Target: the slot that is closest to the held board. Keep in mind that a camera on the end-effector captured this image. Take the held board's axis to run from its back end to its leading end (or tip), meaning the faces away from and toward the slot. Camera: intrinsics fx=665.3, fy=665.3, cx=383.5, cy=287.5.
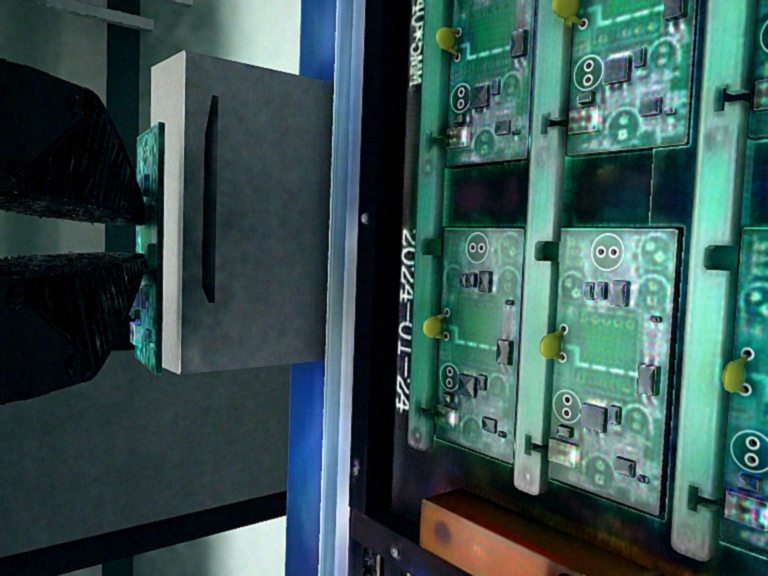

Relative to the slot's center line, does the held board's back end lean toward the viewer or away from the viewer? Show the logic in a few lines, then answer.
If it were straight, the held board would be seen about 18° from end-on
It's seen about 9° from end-on
Its back end leans 18 - 9 = 9° toward the viewer, so its leading end points away from the viewer
Answer: Toward
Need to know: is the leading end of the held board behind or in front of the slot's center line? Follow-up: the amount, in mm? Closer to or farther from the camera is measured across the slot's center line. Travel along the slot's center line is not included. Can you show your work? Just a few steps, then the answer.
Leading end at x=135, y=248, slot at x=209, y=199
Gap along the axis ≈ 1.9 mm
Pushed straight in, it lands at x=133, y=248
Its miss has a component of 78.2 px toward the viewer
Scale that way ≈ 3.09 px/mm
Offset = 78.2 / 3.09 = 25.3 mm
Answer: In front, 25.3 mm
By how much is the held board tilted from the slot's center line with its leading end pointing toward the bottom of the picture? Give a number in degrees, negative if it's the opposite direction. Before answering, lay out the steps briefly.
Leading end at x=135, y=248
30 mm back along its center line: x=155, y=249
If it were straight, that would be at x=173, y=251
The difference has a component of 1.8 px toward the top of the picture
At about 3.76 px/mm, that's 1.8 / 3.76 = 0.5 mm
Its back end leans asin(0.5 / 30) = 1° that way, so its leading end points toward the bottom of the picture
Answer: 1
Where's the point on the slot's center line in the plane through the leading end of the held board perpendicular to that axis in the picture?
x=212, y=199
